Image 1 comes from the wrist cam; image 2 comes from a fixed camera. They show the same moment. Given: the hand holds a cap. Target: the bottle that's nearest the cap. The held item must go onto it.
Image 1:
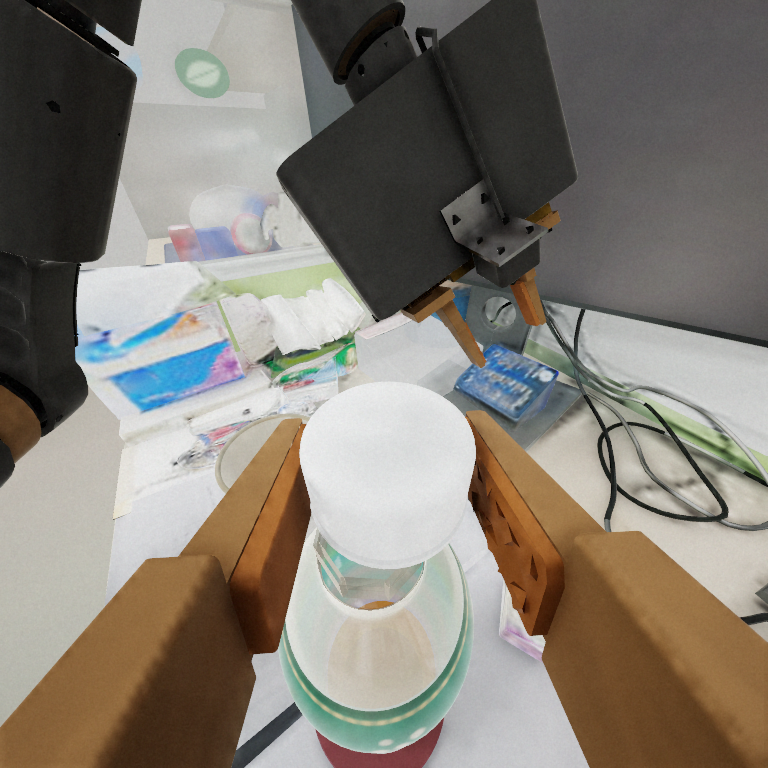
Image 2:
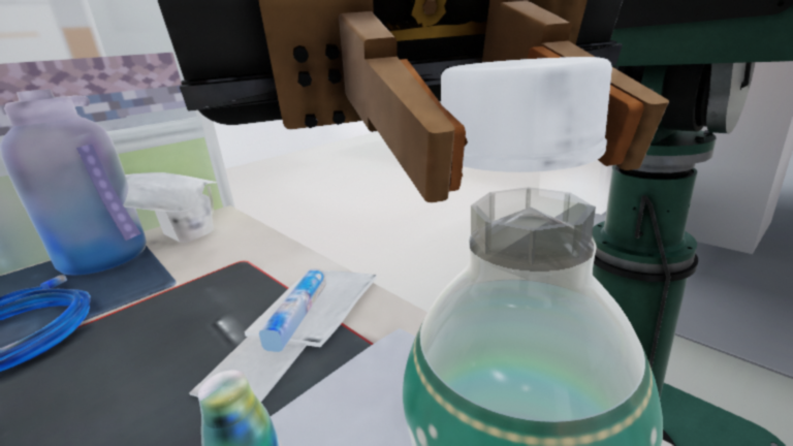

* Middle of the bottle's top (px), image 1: (369, 525)
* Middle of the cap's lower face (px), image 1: (388, 486)
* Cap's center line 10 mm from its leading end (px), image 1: (387, 454)
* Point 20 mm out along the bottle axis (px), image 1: (365, 471)
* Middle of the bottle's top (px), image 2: (530, 206)
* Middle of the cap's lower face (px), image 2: (518, 150)
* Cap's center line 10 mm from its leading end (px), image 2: (520, 97)
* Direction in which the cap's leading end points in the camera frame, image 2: [0.07, 0.92, 0.39]
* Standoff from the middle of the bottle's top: 12.8 mm
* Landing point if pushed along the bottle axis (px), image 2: (516, 211)
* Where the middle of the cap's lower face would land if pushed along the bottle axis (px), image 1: (388, 518)
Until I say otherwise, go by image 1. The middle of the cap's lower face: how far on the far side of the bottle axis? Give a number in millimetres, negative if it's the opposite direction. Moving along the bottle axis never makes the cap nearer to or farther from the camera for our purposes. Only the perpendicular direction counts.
+1.4
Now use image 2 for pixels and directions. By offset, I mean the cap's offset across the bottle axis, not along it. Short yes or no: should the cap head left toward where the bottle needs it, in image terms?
No
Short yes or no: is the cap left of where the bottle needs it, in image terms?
Yes
